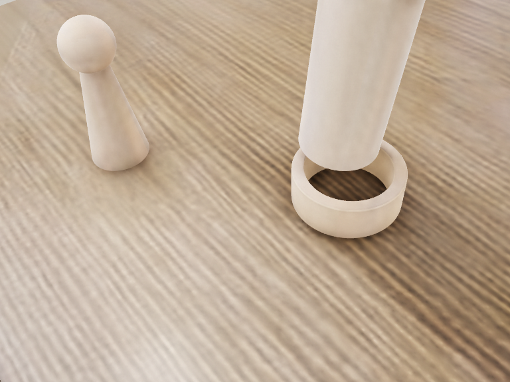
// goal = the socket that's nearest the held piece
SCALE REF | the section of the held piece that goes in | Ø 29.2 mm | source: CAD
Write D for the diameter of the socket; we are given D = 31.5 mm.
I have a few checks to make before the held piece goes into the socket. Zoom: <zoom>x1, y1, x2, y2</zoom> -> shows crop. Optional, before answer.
<zoom>200, 0, 470, 270</zoom>
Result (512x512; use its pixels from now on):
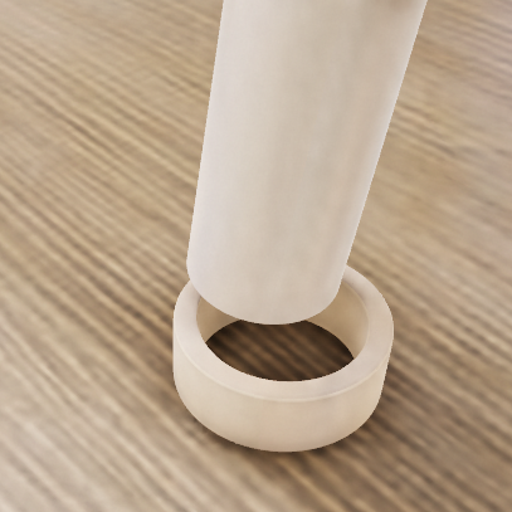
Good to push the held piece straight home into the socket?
No. Tilt the held piece's upper end 6 degrees to the left, pivoting on its leading end. Shift the held piece 5 mm to the right and 9 mm toward the viewer. Then push it straight in.
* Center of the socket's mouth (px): (282, 317)
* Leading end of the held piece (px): (262, 269)
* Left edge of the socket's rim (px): (197, 309)
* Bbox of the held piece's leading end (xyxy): [187, 219, 339, 325]
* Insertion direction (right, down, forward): [0.05, 0.69, 0.73]
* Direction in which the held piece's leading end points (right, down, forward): [-0.04, 0.66, 0.75]
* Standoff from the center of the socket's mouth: 4 mm
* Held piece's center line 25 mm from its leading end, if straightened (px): (272, 160)
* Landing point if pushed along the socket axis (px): (261, 284)
